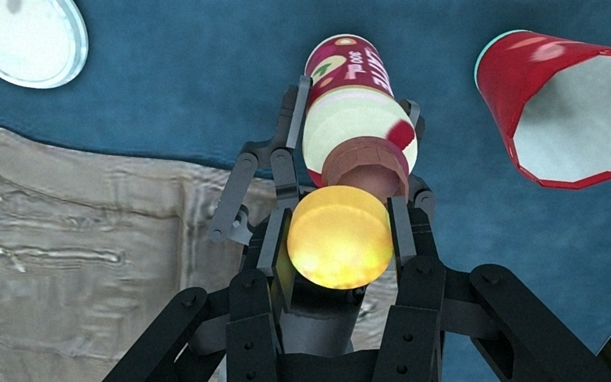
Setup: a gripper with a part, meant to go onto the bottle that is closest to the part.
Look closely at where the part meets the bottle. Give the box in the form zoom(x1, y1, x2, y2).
zoom(200, 90, 420, 310)
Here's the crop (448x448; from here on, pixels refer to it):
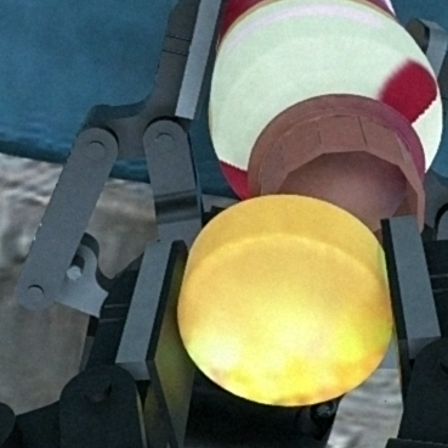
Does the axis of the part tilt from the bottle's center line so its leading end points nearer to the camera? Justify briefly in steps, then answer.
Leading end at x=288, y=274
10 mm back along its center line: x=287, y=306
If it were straight, that would be at x=291, y=307
The difference has a component of 1.2 px nearer to the camera
At about 4.31 px/mm, that's 1.2 / 4.31 = 0.3 mm
Its tail end leans asin(0.3 / 10) = 2° that way, so its leading end points further from the camera
Answer: No
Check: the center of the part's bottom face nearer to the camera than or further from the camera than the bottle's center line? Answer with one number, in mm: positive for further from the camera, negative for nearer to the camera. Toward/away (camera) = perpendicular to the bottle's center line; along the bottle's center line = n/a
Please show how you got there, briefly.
Leading end at x=288, y=274, bottle at x=343, y=217
Gap along the axis ≈ 13.6 mm
Pushed straight on, it lands at x=285, y=234
Its miss has a component of 9.8 px further from the camera
Scale that way ≈ 4.09 px/mm
Offset = 9.8 / 4.09 = 2.4 mm
Answer: 2.4
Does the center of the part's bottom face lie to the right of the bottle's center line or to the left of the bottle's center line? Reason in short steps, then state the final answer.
Leading end at x=288, y=274, bottle at x=343, y=217
Gap along the axis ≈ 13.6 mm
Pushed straight on, it lands at x=285, y=234
Its miss has a component of 60.7 px to the left
Scale that way ≈ 4.93 px/mm
Offset = 60.7 / 4.93 = 12.3 mm
Answer: Left
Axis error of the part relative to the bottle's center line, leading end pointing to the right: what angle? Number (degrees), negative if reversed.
4
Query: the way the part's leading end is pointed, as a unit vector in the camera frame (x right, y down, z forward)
[0.09, -0.52, 0.85]
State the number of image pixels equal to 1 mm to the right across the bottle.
5.0
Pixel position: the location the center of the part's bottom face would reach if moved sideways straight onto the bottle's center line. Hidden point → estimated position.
x=351, y=256
